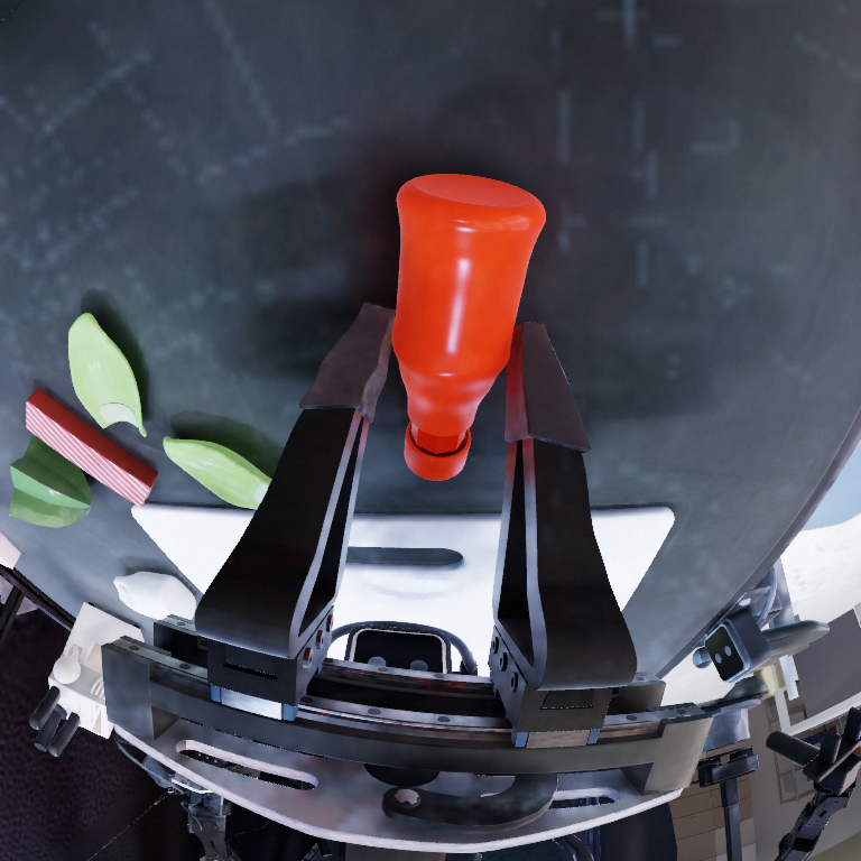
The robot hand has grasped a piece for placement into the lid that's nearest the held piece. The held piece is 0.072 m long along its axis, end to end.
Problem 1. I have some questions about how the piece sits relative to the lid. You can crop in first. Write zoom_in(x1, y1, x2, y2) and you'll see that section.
zoom_in(310, 260, 580, 530)
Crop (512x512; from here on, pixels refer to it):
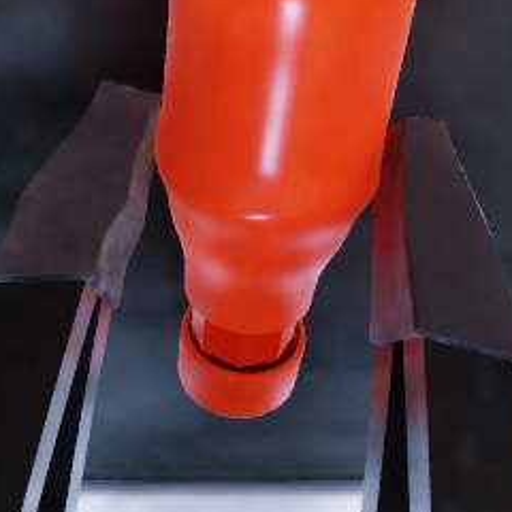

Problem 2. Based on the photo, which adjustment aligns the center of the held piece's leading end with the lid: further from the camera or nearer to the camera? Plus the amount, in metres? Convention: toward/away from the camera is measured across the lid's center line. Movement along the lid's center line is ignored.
0.0036 m further

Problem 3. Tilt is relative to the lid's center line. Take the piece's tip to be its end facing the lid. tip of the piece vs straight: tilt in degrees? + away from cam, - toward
-3°

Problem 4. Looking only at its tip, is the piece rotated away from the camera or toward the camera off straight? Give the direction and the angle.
Toward the camera, 3°
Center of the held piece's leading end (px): (242, 329)
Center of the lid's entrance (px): (244, 328)
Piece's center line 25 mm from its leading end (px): (261, 203)
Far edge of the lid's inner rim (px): (251, 289)
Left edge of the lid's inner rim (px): (191, 318)
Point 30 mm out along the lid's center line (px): (268, 187)
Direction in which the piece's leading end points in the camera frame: [-0.09, 0.69, 0.72]
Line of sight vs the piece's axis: 44°
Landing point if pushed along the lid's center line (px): (239, 344)
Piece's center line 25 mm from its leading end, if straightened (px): (262, 210)
